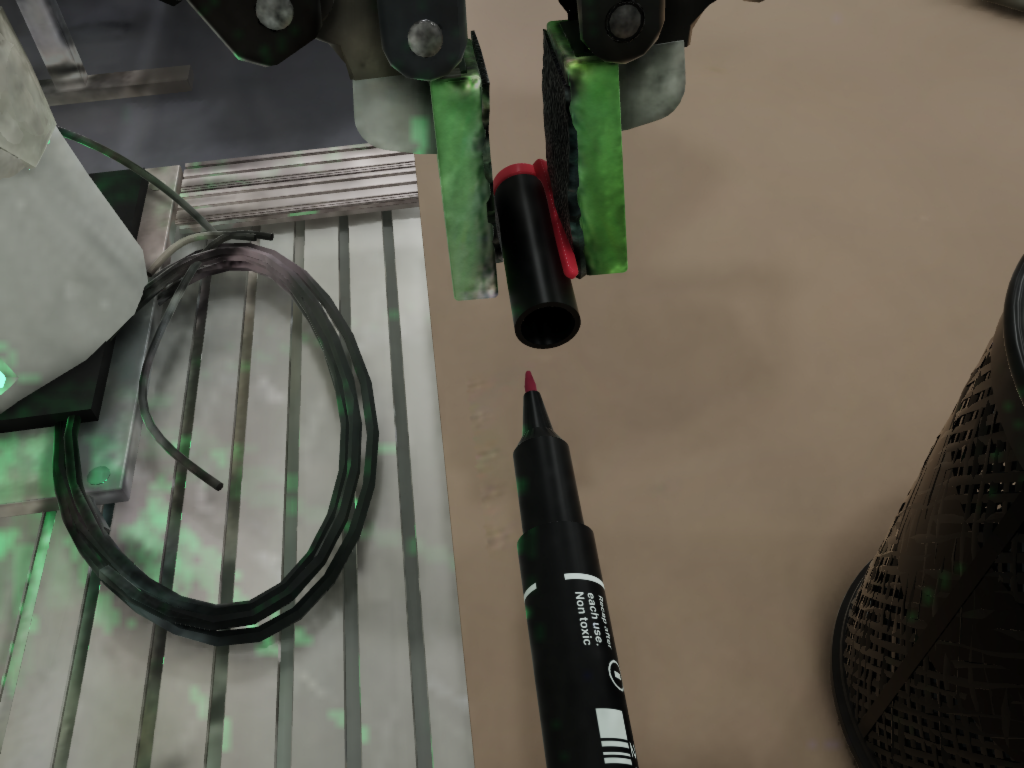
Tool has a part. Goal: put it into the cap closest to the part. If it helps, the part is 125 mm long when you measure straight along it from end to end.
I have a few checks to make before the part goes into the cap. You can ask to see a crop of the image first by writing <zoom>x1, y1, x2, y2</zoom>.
<zoom>440, 240, 690, 490</zoom>
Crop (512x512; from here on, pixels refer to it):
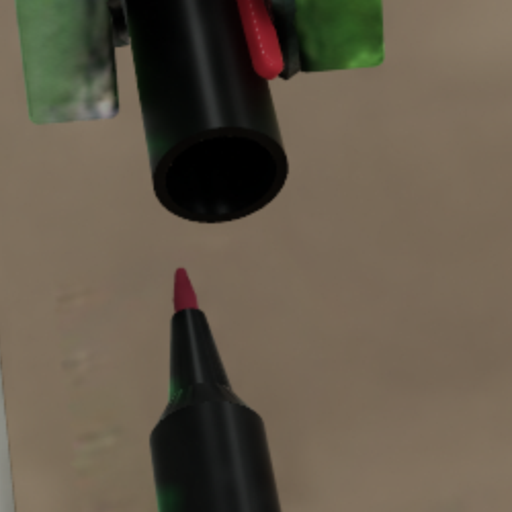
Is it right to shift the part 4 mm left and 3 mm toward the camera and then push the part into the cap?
No. That move goes the wrong way. Move the part 4 mm right and 3 mm toward the camera. Then slide it straight in.
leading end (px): [180, 269]
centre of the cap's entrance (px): [220, 176]
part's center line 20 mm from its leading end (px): [214, 481]
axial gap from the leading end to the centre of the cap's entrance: 6 mm
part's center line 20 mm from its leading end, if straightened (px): [216, 478]
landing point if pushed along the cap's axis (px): [170, 214]
